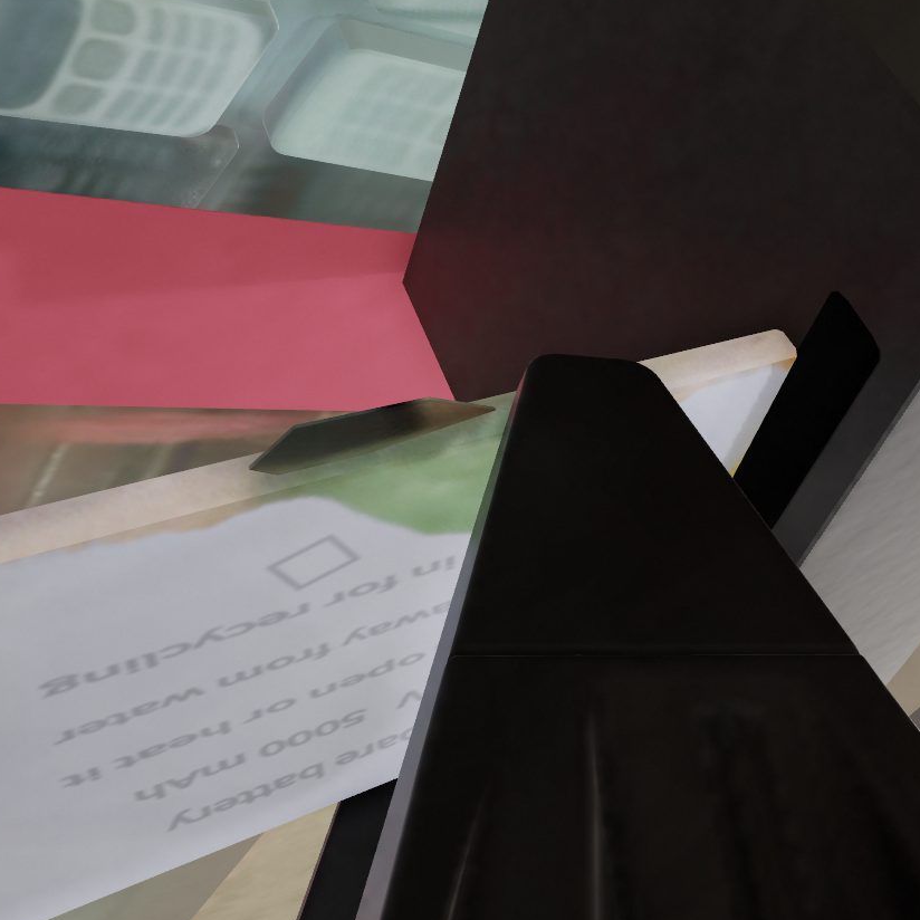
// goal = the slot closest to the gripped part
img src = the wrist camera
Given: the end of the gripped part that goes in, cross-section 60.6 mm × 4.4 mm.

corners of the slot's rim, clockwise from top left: (835, 283), (884, 352), (653, 716), (623, 652)
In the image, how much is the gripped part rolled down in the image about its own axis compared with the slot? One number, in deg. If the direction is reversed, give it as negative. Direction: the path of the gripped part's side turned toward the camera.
-1
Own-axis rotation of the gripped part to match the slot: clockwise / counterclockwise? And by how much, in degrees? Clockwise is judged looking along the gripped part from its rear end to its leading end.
clockwise, 1 deg
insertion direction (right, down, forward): [0.83, -0.07, 0.56]
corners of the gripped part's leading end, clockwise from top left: (780, 329), (805, 361), (624, 686), (607, 656)
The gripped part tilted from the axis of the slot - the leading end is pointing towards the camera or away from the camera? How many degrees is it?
away, 2 deg
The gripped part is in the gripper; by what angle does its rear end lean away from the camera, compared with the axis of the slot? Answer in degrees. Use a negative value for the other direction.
-2
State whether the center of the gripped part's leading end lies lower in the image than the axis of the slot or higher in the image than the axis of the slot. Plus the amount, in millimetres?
higher, 1 mm
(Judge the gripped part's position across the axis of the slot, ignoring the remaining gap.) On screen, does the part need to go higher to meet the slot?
No
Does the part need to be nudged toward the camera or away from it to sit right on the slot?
Toward it
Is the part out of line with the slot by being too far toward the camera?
No
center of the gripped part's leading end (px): (694, 527)
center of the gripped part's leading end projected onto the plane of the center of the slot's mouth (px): (707, 524)
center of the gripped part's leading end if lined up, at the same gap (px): (721, 528)
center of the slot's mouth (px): (734, 524)
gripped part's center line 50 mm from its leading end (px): (240, 677)
